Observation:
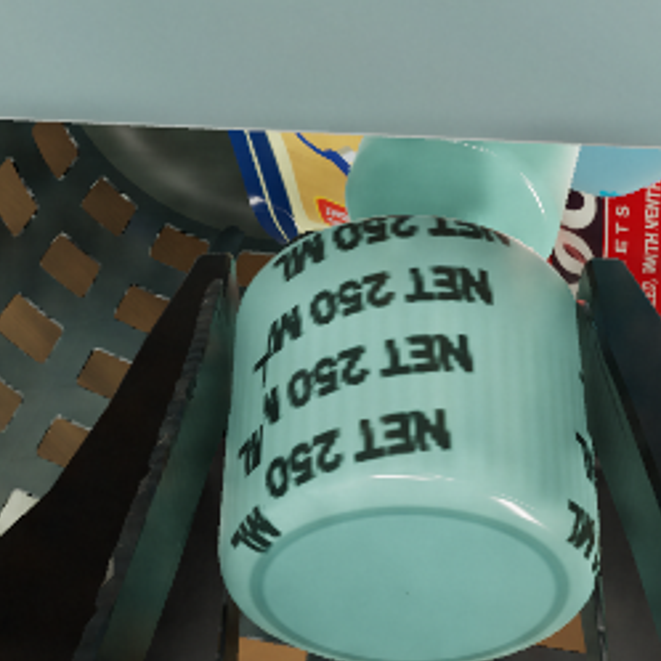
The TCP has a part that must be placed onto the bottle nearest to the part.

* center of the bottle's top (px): (446, 222)
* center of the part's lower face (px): (408, 323)
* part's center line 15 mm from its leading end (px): (408, 454)
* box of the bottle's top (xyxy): [342, 140, 554, 296]
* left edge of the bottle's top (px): (343, 188)
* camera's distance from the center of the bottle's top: 14.5 cm
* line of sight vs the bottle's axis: 47°
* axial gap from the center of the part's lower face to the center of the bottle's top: 19 mm
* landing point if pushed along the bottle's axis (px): (450, 191)
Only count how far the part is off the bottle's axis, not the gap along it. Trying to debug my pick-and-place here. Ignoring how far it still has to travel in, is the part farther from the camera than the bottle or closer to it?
Closer
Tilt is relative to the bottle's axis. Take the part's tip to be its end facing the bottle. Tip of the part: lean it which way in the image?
Right
